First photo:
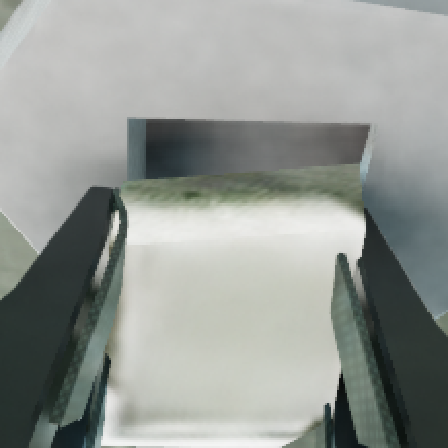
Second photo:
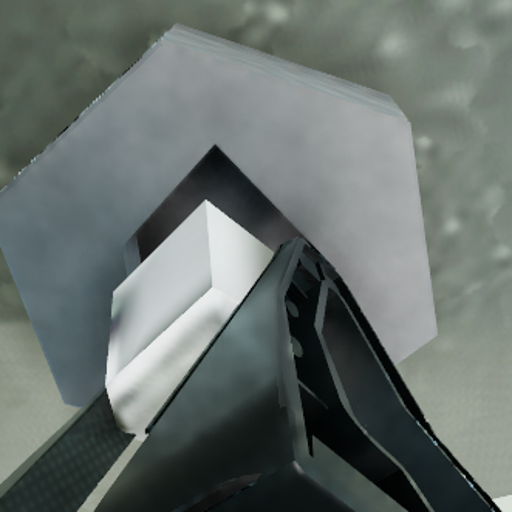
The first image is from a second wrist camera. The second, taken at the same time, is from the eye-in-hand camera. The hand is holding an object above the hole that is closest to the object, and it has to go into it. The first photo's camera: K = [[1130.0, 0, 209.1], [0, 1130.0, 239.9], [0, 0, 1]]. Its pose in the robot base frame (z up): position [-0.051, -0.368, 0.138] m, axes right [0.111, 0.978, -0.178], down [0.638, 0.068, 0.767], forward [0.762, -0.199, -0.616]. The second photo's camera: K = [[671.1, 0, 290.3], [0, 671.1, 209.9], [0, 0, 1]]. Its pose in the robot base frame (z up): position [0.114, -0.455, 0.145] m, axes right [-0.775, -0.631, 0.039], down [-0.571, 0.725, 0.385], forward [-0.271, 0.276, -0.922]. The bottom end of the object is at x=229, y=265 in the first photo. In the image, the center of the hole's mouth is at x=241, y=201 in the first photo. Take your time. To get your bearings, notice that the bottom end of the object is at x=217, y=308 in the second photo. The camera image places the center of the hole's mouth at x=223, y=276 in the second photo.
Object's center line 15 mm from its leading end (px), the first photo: x=224, y=330
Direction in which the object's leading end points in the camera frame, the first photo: [0.06, -0.58, 0.81]
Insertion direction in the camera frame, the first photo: [0.18, -0.77, 0.62]
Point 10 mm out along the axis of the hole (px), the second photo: x=220, y=301
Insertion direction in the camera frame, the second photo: [-0.04, -0.39, 0.92]
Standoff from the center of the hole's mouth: 13 mm
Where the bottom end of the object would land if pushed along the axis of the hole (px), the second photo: x=221, y=275
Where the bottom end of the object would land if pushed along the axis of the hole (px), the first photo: x=242, y=202

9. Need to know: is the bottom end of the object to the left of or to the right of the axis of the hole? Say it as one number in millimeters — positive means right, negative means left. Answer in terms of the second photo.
0

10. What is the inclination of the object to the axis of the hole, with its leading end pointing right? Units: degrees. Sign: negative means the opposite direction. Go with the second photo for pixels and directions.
-8.4

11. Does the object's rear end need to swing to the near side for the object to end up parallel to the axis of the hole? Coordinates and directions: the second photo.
Yes

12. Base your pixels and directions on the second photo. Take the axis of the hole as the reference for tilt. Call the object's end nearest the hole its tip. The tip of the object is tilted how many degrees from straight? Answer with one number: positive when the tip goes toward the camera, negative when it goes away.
+15.2°
